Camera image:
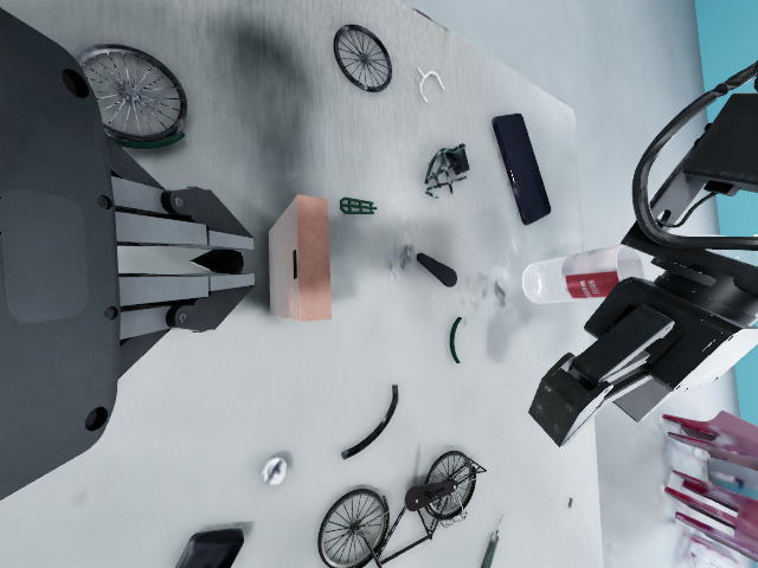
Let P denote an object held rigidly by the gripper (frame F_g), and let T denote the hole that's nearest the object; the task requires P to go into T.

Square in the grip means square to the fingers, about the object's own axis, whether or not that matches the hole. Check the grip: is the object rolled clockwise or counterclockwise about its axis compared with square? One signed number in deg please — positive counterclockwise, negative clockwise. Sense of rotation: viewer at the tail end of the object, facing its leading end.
15
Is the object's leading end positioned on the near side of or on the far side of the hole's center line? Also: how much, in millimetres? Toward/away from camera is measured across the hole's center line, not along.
Unclear from this view: somewhere between 6.0 mm to the near side and 6.0 mm to the far side. I'd look again from closer, or from another side.
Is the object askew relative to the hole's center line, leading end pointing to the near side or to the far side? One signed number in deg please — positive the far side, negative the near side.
-14
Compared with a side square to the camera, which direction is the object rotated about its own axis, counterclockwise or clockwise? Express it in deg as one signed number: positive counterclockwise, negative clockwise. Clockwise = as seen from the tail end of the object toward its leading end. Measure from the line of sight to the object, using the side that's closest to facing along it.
15
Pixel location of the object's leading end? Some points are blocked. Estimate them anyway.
[244, 262]
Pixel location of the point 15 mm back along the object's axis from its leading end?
[213, 261]
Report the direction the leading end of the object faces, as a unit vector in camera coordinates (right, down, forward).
[0.96, 0.01, 0.27]
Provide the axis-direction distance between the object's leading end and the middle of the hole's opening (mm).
26.5
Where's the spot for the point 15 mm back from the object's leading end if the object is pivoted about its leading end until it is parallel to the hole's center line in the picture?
[212, 261]
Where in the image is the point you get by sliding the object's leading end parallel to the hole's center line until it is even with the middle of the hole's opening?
[293, 263]
